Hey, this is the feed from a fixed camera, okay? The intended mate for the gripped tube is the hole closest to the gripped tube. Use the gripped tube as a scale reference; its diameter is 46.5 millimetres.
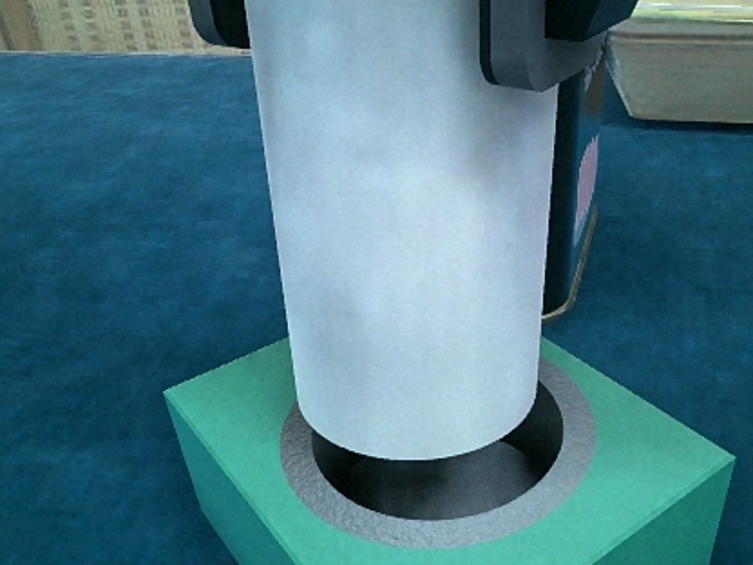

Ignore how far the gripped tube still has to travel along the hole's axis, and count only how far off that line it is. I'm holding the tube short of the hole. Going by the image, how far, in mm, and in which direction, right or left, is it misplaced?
3.3 mm, left
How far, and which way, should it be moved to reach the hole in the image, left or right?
3.3 mm right
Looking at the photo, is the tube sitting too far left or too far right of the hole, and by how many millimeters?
Too far left, 3.3 mm
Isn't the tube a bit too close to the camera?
No
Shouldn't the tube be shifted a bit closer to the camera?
Yes
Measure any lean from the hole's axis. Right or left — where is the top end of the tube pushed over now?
It is pushed over to the right.
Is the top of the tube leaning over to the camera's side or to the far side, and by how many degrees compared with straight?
To the far side, 3 degrees.
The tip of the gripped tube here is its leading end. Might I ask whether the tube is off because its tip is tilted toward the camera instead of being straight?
Yes
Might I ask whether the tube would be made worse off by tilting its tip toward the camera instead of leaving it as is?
Yes
